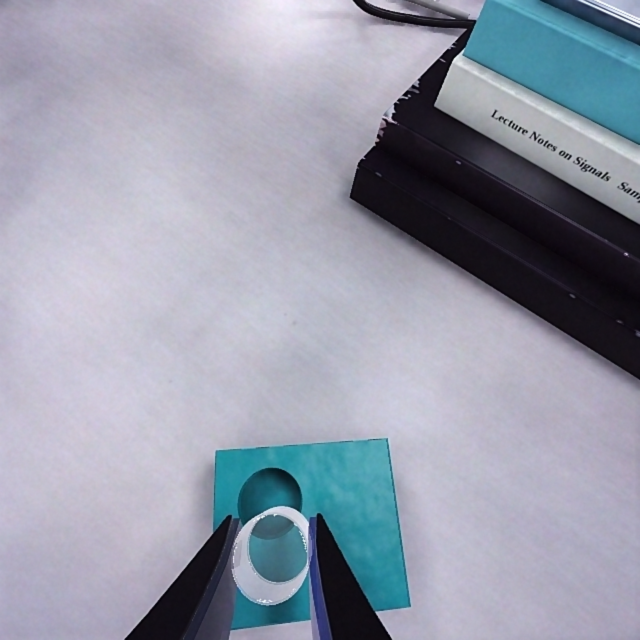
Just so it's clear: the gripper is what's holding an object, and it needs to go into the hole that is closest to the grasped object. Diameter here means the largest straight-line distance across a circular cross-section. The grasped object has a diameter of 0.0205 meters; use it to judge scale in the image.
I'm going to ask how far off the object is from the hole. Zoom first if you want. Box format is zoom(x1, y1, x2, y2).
zoom(110, 340, 410, 640)
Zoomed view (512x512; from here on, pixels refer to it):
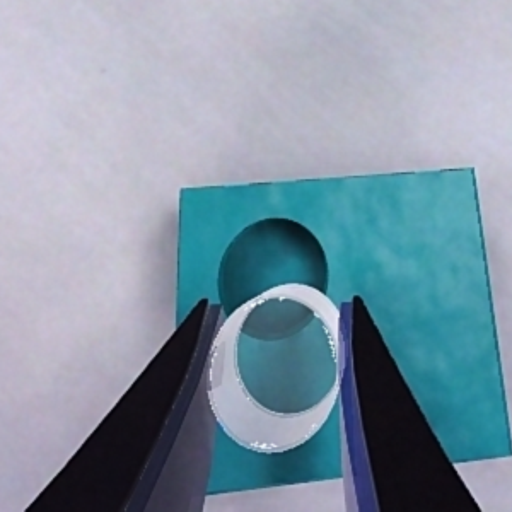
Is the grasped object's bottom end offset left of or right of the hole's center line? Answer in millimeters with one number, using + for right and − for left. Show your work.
Leading end at (290, 348), hole at (273, 277)
Gap along the axis ≈ 8.4 mm
Pushed straight in, it lands at (290, 339)
Its miss has a component of 20.0 px right
Scale that way ≈ 5.16 px/mm
Offset = 20.0 / 5.16 = 3.9 mm
Answer: +3.9
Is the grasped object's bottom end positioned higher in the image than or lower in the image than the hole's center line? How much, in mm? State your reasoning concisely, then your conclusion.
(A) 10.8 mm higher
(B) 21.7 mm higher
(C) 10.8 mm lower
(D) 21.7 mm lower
Leading end at (290, 348), hole at (273, 277)
Gap along the axis ≈ 8.4 mm
Pushed straight in, it lands at (290, 339)
Its miss has a component of 63.1 px down in the image
Scale that way ≈ 5.84 px/mm
Offset = 63.1 / 5.84 = 10.8 mm
Answer: C
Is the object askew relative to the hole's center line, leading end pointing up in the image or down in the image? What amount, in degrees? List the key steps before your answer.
Leading end at (290, 348)
20 mm back along its center line: (277, 364)
If it were straight, that would be at (289, 374)
The difference has a component of 9.5 px up in the image
At about 7.86 px/mm, that's 9.5 / 7.86 = 1.2 mm
Its back end leans asin(1.2 / 20) = 3° that way, so its leading end points down in the image
Answer: Down, 3°
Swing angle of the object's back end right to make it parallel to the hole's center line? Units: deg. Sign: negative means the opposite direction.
+5
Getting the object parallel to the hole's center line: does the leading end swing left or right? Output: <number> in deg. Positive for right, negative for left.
-5
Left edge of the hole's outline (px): (217, 277)
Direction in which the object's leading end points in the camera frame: [0.00, 0.44, 0.90]
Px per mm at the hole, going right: 5.1
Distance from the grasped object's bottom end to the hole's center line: 11.5 mm
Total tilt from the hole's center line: 6°
